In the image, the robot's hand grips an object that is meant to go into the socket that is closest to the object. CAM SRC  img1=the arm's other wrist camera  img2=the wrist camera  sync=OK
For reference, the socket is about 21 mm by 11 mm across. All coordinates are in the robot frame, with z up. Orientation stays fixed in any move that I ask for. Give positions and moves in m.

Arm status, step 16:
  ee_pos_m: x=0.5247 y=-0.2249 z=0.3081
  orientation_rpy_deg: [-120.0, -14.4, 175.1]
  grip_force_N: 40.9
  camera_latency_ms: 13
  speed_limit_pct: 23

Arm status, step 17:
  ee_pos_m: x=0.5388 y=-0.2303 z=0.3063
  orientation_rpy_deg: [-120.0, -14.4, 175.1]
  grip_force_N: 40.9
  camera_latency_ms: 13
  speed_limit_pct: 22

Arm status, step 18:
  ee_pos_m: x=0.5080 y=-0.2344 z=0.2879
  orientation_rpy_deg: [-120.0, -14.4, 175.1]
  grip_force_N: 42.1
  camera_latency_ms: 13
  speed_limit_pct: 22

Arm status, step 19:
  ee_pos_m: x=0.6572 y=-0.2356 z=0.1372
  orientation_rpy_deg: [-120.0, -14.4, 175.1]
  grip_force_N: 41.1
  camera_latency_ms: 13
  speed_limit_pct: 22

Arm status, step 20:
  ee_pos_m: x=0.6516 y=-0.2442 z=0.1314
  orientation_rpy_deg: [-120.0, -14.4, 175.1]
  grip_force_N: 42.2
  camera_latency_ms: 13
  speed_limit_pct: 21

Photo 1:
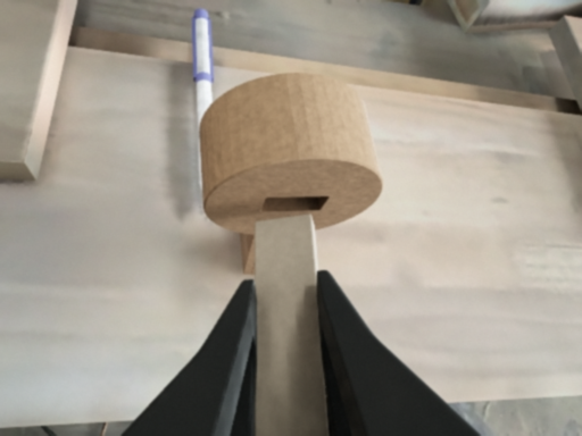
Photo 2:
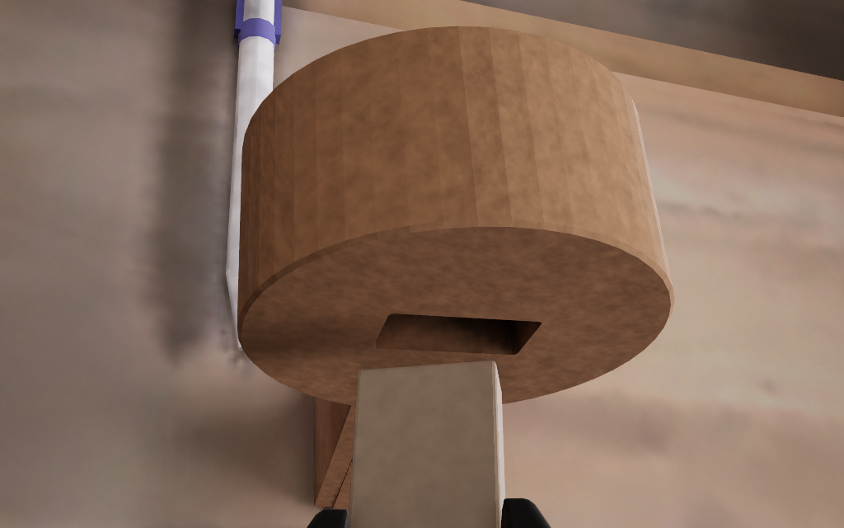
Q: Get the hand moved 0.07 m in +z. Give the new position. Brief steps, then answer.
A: Now at x=0.6516 y=-0.2442 z=0.1314
Move by x=0.0000 y=0.0000 z=0.0700
x: 0.6516 + 0.0000 = 0.6516
y: -0.2442 + 0.0000 = -0.2442
z: 0.1314 + 0.0700 = 0.2014
Final answer: x=0.6516 y=-0.2442 z=0.2014
